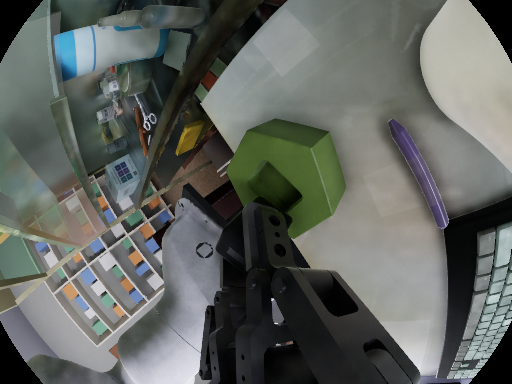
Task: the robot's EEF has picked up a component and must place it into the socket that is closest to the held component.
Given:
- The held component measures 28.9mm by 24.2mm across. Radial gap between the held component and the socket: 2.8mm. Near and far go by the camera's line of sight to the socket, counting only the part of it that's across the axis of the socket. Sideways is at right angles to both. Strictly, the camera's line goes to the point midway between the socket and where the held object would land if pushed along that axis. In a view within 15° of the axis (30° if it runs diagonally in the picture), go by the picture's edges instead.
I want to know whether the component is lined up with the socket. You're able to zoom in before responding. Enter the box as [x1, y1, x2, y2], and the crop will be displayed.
[180, 130, 330, 280]
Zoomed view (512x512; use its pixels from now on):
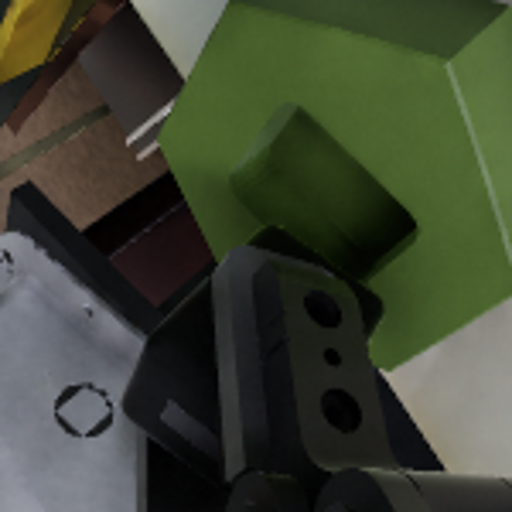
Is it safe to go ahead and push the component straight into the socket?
No. Tilt the component's tail end 3° left and 10° farther from the camera, pivoting on its leading end. Turn it 10° clockwise, as seen from its tail end. Move the component 1.1 cm left and 1.4 cm closer to the camera. Then push it straight in.
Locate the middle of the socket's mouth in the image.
(316,205)
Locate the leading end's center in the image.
(307,295)
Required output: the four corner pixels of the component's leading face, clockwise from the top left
(273,215), (392,298), (337,367), (231,291)
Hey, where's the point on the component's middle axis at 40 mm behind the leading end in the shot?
(201,426)
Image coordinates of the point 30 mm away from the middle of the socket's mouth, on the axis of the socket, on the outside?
(218,296)
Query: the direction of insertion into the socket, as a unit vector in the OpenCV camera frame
[0.58, -0.49, 0.65]
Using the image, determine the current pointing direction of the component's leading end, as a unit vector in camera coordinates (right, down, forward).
[0.46, -0.42, 0.78]
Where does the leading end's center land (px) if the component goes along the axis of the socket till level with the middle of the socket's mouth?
(322,279)
